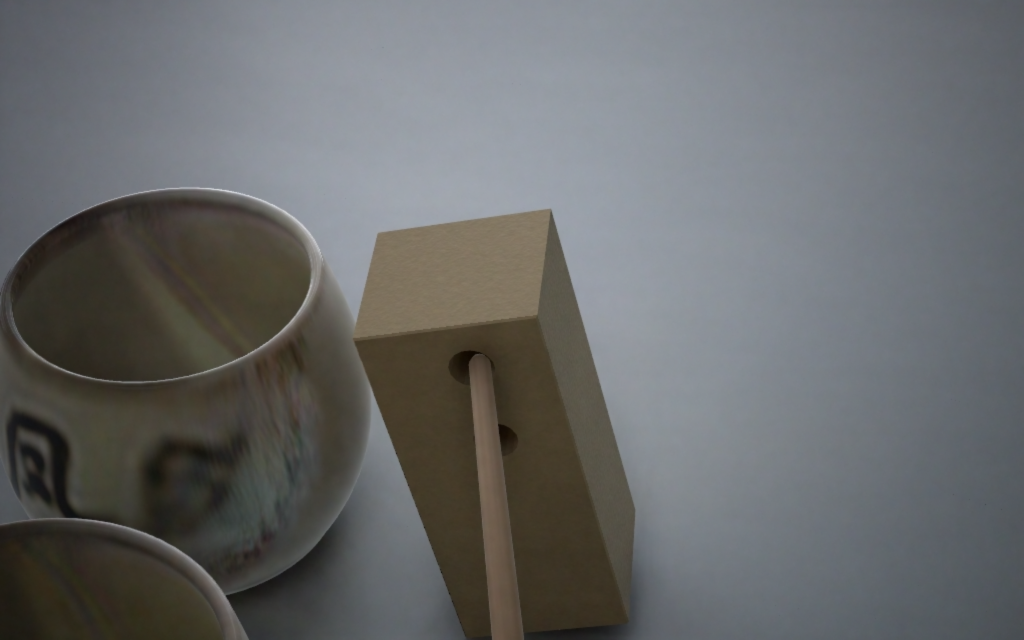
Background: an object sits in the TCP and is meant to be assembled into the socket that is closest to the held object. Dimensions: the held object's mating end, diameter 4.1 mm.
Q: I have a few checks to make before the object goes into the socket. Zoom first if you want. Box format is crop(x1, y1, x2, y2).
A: crop(390, 290, 590, 490)
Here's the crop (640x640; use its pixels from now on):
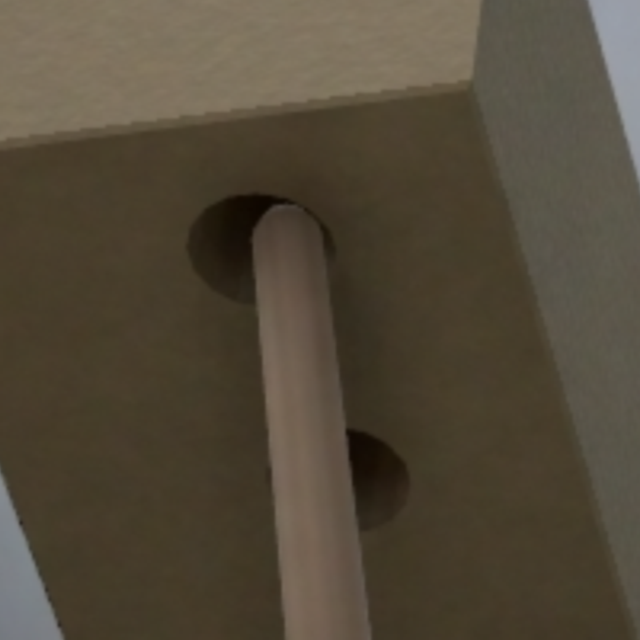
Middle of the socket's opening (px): x=261, y=250
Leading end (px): x=284, y=216
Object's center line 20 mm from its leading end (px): x=312, y=482
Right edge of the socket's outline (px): x=336, y=262
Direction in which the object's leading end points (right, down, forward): [-0.08, -0.69, 0.72]
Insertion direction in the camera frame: [0.09, -0.64, 0.76]
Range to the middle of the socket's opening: 34.1 cm
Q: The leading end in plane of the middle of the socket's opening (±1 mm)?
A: Yes
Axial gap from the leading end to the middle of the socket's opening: 0.4 mm
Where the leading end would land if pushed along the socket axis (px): x=285, y=211
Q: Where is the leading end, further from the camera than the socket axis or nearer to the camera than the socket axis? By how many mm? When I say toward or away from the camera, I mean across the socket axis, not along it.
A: 3.1 mm nearer
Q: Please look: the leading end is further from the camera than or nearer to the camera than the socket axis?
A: Nearer
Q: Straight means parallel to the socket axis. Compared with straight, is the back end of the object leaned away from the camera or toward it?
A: Away from the camera
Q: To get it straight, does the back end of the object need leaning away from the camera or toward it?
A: Toward the camera
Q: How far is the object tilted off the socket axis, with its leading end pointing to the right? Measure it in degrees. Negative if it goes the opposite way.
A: -10.5
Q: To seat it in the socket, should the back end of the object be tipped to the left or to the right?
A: left
